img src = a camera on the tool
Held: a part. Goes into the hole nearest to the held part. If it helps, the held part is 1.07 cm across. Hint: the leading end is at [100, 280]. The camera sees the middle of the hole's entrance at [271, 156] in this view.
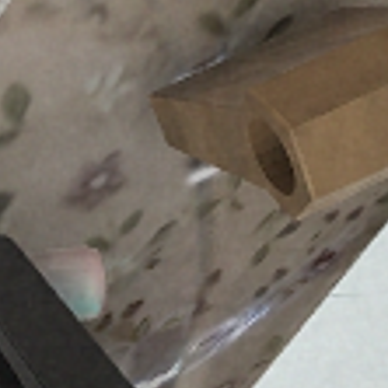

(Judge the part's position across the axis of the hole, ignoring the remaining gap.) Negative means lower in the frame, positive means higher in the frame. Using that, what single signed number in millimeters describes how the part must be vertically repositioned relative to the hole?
+6 mm
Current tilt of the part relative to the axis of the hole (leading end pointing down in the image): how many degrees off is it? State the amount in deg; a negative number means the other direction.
+17.8
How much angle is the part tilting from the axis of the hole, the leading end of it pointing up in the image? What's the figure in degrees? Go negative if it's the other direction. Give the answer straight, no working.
-17.8
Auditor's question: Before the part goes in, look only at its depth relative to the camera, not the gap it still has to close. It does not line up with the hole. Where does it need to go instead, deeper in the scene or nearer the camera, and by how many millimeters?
Nearer the camera, 8 mm
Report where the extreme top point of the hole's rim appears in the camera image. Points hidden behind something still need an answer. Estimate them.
[252, 117]
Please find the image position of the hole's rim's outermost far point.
[258, 163]
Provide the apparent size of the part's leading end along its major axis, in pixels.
73 px
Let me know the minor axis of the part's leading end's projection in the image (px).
11 px
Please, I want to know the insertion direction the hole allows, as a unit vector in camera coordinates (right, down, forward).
[0.90, -0.41, 0.11]
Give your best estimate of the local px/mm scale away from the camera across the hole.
2.5
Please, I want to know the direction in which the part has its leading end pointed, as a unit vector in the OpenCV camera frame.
[0.99, -0.12, 0.08]
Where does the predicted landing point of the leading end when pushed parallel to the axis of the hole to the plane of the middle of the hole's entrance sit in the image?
[272, 199]
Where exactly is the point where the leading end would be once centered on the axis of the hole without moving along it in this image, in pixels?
[90, 241]
